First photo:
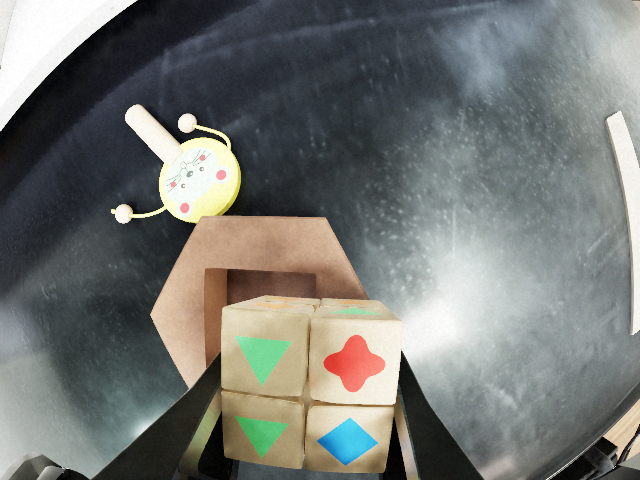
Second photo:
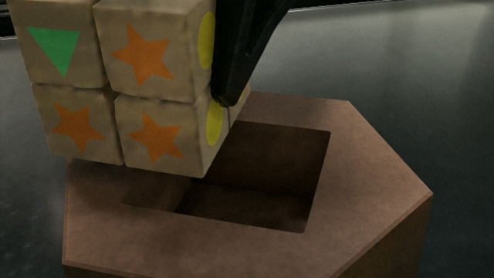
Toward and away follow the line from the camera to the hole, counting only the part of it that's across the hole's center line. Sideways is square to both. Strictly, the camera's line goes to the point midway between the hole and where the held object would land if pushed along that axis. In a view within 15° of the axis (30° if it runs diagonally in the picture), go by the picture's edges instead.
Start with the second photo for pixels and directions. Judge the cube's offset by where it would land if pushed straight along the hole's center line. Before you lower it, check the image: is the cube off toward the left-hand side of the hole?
Yes
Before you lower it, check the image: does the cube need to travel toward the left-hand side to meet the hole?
No
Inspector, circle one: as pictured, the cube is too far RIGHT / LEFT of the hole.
Left
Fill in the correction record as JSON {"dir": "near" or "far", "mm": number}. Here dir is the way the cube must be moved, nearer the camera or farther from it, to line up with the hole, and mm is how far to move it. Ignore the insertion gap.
{"dir": "near", "mm": 19}
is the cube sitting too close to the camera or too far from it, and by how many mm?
too far from the camera, 19 mm
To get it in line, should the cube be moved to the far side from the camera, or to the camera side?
To the camera side, 19 mm.
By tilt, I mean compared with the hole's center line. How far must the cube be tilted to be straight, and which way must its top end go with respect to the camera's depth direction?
2 degrees, top end away from the camera
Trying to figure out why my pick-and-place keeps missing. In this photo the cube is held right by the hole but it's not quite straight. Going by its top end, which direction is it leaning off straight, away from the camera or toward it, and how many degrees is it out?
Toward the camera, 2°
